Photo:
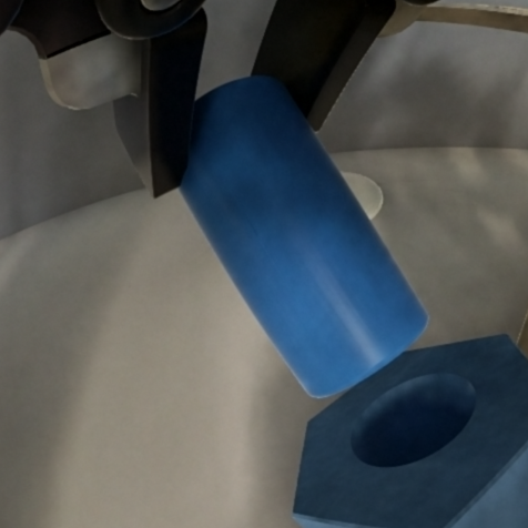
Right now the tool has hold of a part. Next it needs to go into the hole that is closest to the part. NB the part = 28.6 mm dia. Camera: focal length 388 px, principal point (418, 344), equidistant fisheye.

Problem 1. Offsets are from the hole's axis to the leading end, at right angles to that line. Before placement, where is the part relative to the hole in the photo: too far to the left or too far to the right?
It's too far to the left.
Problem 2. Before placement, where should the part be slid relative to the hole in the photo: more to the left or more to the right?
It should be slid more to the right.
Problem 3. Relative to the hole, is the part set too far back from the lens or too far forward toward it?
Too far back from the lens, 1.7 mm.
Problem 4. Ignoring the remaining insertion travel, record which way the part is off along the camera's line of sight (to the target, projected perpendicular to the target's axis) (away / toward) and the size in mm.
Away, 1.7 mm
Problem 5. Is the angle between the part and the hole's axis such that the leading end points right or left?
right
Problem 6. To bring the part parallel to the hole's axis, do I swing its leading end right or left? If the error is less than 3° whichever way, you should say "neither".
left
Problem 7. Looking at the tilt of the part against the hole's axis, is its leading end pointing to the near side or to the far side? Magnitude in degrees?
10.8° to the near side
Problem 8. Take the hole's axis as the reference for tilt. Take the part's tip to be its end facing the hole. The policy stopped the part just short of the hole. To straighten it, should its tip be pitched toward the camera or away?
Its tip should be pitched away from the camera.
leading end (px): (369, 356)
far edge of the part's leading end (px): (364, 344)
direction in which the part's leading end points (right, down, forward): [0.51, 0.82, 0.25]
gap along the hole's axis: 15.9 mm
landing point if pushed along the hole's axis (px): (402, 415)
